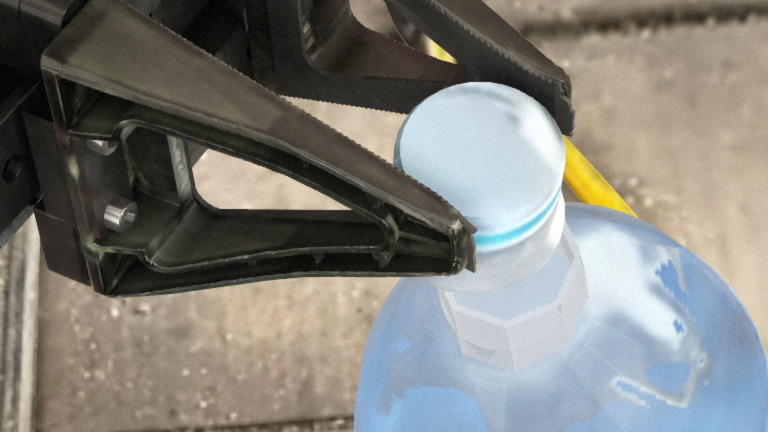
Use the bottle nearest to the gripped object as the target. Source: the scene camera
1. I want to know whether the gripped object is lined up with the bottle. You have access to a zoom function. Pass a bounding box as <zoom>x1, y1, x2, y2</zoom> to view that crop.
<zoom>290, 30, 660, 400</zoom>
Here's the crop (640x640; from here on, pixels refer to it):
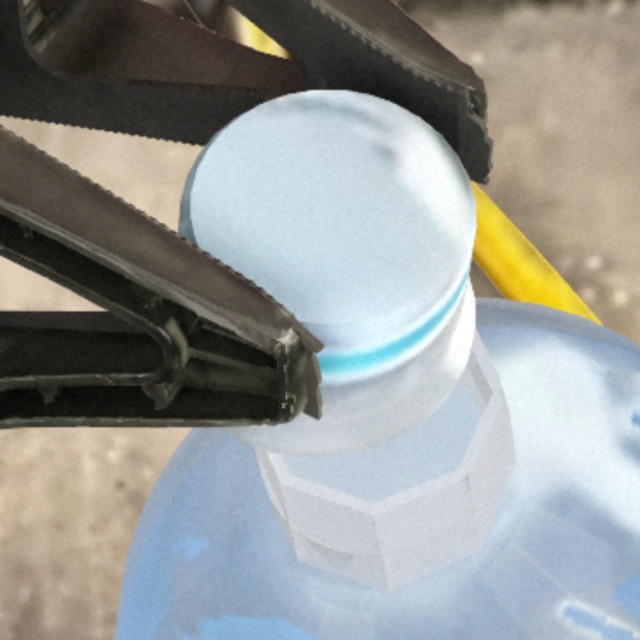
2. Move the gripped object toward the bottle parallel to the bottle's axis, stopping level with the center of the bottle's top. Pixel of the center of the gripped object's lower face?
[326, 372]
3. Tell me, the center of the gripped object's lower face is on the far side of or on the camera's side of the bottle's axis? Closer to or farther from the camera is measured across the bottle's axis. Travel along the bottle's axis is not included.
far side
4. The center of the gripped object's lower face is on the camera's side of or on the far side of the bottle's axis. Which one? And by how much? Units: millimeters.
far side, 4.1 mm
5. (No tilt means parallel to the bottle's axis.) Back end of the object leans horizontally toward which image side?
Right
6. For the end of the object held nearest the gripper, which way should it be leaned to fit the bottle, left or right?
left
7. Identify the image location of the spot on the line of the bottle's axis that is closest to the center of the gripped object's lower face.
[363, 345]
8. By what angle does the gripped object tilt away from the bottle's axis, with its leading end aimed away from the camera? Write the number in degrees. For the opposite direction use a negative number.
0
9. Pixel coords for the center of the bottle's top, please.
[372, 398]
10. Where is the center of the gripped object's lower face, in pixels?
[315, 319]
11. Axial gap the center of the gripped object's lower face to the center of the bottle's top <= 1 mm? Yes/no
no
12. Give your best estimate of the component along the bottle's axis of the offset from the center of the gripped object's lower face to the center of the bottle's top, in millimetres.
12.7 mm
